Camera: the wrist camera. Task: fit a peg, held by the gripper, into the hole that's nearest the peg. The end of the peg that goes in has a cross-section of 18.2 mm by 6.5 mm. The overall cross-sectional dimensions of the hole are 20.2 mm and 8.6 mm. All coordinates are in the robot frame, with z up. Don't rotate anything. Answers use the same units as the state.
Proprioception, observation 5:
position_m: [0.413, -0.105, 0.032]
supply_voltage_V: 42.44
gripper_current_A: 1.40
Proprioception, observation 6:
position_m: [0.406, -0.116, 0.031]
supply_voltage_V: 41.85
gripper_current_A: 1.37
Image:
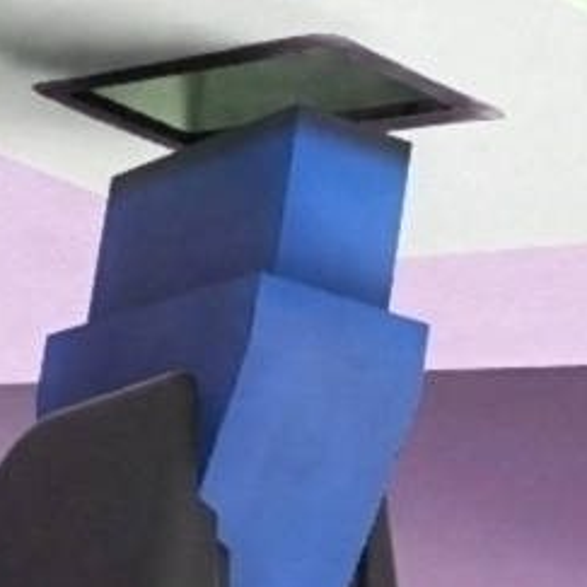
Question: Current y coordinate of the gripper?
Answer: -0.116 m
